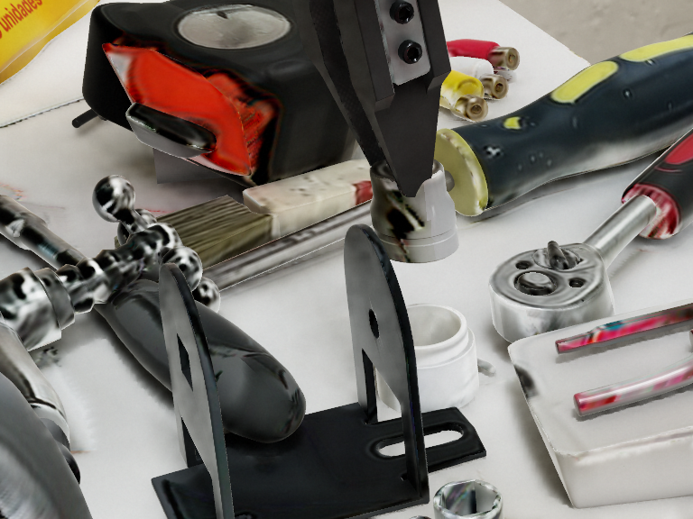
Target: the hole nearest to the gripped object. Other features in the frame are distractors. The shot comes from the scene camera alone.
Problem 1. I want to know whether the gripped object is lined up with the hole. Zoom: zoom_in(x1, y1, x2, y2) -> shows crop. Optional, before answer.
zoom_in(330, 170, 610, 450)
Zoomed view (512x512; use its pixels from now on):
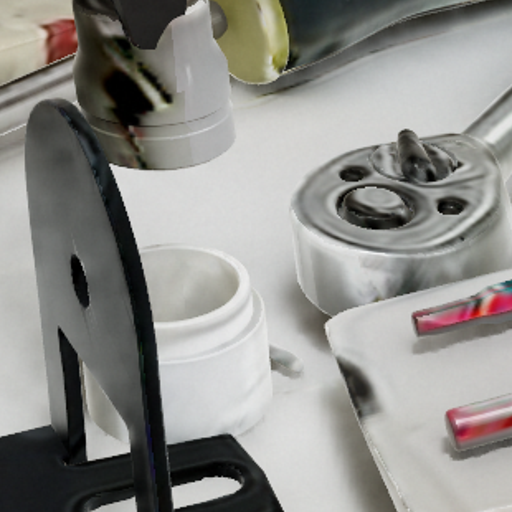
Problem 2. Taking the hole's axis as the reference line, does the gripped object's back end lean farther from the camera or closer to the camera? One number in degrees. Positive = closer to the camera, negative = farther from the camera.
0
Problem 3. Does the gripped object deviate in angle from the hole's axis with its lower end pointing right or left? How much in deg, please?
right, 1°
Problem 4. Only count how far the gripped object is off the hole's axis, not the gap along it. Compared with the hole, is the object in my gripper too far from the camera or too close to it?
It's too close to the camera.
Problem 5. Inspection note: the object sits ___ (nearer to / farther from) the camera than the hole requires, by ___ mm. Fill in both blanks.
Nearer to, 12.1 mm
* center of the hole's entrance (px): (167, 283)
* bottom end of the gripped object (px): (160, 142)
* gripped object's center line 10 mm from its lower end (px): (155, 76)
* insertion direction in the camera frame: [0.07, 0.88, 0.46]
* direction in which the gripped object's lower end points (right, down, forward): [0.09, 0.88, 0.46]
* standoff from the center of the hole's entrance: 29.1 mm
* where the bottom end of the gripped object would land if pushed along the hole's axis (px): (172, 326)
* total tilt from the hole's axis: 1°
